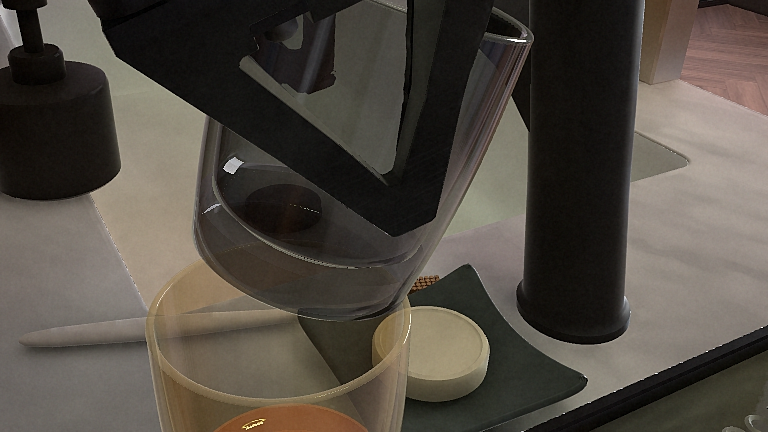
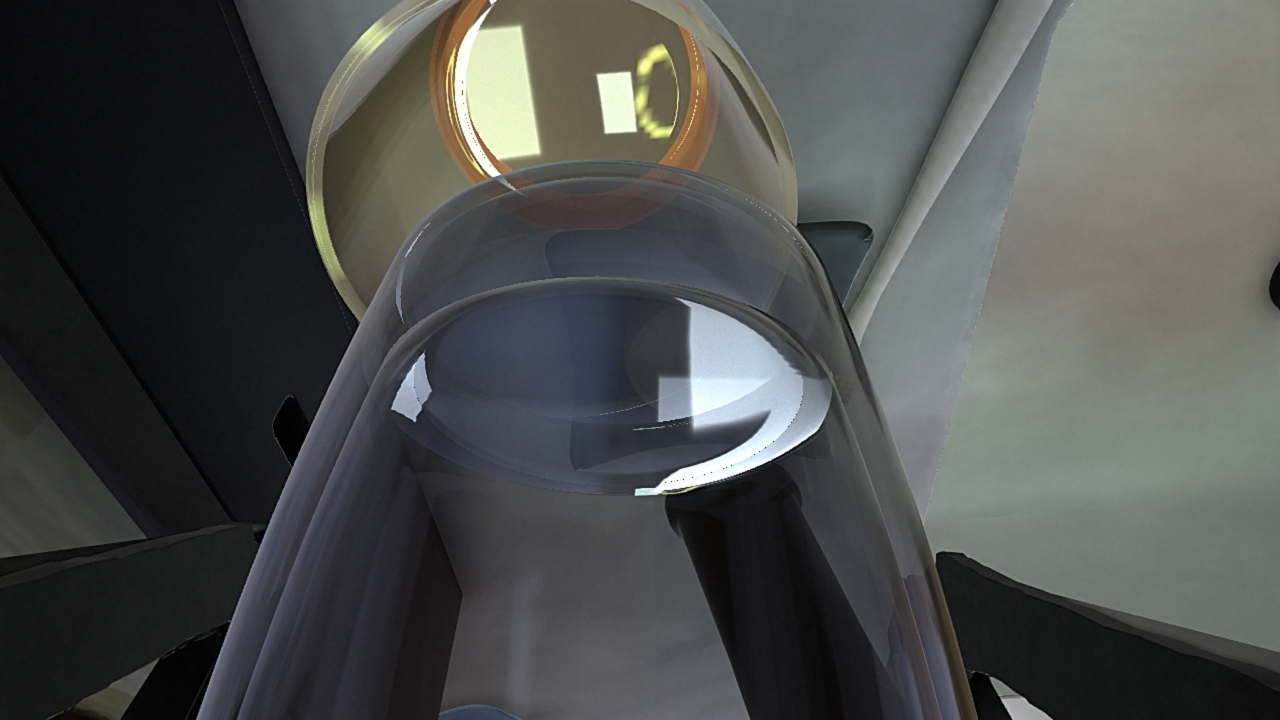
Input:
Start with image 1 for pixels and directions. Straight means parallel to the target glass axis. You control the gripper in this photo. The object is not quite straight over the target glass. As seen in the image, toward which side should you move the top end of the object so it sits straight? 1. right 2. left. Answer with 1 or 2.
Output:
2
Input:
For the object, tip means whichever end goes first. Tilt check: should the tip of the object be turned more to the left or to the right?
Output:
right
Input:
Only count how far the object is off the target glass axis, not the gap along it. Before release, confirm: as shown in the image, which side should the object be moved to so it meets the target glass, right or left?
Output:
Left
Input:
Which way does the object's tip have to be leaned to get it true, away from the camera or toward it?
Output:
Away
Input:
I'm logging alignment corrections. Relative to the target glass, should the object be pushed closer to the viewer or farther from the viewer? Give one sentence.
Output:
It should be pushed closer to the viewer.
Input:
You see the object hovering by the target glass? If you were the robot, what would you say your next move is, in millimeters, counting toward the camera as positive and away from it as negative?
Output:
+10.4 mm
